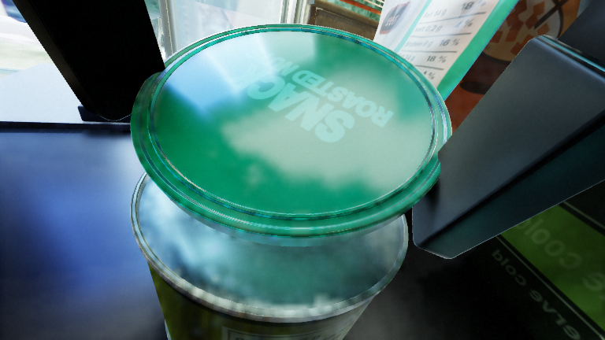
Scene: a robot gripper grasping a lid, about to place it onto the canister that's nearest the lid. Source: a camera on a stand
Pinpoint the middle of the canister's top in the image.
(285, 179)
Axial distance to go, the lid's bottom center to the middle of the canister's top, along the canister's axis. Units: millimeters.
25 mm
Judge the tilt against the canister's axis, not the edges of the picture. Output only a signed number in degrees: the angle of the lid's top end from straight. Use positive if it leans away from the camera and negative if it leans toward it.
-24.5
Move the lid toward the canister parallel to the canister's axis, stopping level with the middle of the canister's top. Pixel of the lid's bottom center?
(284, 169)
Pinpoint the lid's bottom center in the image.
(297, 104)
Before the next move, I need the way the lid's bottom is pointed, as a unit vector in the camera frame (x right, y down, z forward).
[-0.06, 0.56, 0.83]
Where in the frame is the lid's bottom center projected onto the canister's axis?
(298, 110)
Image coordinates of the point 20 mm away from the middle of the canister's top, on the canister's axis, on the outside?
(295, 126)
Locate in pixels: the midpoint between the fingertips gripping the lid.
(265, 182)
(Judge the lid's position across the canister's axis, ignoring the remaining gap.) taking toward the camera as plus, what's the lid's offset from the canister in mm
-6 mm
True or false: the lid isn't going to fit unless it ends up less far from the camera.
True
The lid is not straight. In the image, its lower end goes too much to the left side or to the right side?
right
